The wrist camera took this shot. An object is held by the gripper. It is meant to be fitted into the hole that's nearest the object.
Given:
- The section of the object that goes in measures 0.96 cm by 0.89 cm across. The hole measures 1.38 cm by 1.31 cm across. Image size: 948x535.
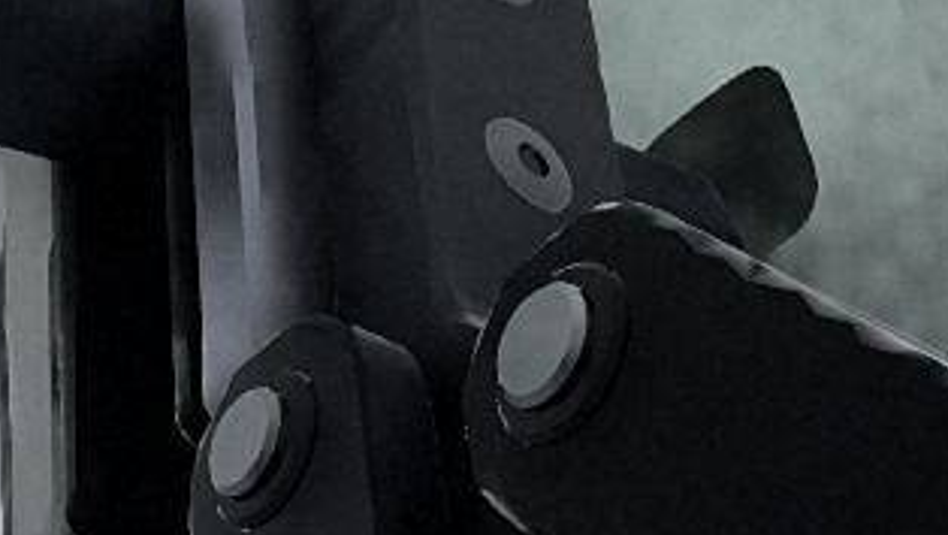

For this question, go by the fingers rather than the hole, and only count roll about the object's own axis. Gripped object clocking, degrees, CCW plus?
+8°

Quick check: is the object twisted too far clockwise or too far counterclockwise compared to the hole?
counterclockwise

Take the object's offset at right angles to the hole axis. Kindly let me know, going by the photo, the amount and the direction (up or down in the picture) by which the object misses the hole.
Down, 5 mm

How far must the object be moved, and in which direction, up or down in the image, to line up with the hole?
5 mm up
